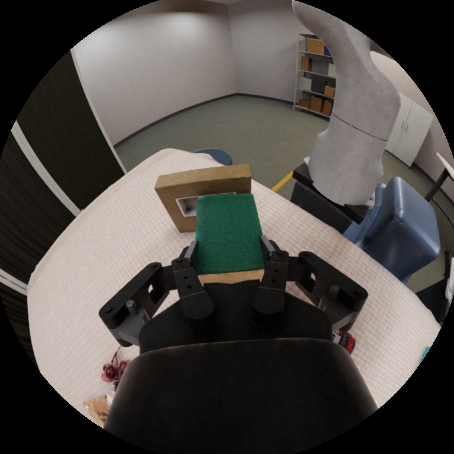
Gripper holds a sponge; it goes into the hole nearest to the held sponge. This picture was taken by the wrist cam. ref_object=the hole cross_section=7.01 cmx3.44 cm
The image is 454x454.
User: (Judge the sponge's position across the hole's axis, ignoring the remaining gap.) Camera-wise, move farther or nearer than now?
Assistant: Farther
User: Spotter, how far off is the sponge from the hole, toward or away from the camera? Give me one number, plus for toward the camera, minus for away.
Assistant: +7.2 mm
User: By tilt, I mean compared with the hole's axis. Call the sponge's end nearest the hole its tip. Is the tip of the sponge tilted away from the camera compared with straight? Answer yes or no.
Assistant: yes
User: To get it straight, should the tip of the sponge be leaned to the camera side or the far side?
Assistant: Lean it 7° to the camera side.
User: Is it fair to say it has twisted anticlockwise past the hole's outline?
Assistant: No
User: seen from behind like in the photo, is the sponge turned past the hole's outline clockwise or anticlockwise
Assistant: clockwise
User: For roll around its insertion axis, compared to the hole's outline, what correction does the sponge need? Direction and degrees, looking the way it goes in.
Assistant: Counterclockwise 3°
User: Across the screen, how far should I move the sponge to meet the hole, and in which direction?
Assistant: 23.1 mm to the left
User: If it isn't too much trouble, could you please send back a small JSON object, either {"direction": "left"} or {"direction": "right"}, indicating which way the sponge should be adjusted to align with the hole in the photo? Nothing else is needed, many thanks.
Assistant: {"direction": "left"}
